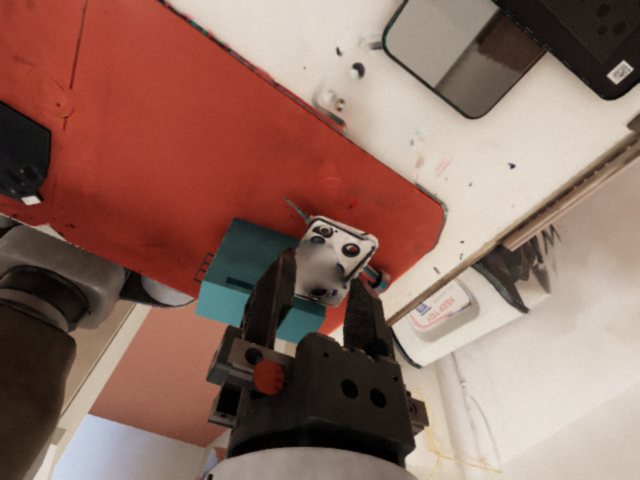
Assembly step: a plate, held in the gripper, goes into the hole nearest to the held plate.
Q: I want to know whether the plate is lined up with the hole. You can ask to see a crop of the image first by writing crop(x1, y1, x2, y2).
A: crop(190, 220, 420, 450)
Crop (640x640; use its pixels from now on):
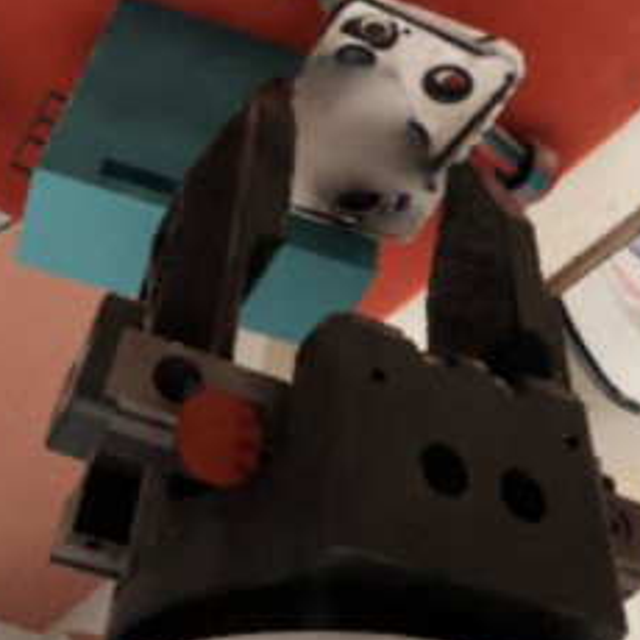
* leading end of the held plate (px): [326, 219]
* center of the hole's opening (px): [194, 194]
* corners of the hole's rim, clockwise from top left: [104, 157], [285, 213], [282, 230], [97, 173]
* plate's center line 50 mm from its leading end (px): [415, 67]
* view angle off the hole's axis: 41.2°
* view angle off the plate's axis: 41.8°
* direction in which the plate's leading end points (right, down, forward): [-0.37, 0.70, 0.62]
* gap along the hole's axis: 2 mm
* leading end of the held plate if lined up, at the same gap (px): [196, 189]
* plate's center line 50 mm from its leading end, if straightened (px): [413, 62]
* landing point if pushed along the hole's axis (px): [324, 224]
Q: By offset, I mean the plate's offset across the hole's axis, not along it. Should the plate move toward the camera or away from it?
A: toward
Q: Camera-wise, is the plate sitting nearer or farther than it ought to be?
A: farther
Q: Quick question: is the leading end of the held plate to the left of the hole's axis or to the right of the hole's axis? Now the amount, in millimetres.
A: right, 29 mm
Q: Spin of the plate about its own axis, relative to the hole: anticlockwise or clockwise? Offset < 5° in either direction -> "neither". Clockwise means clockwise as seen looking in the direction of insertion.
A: neither
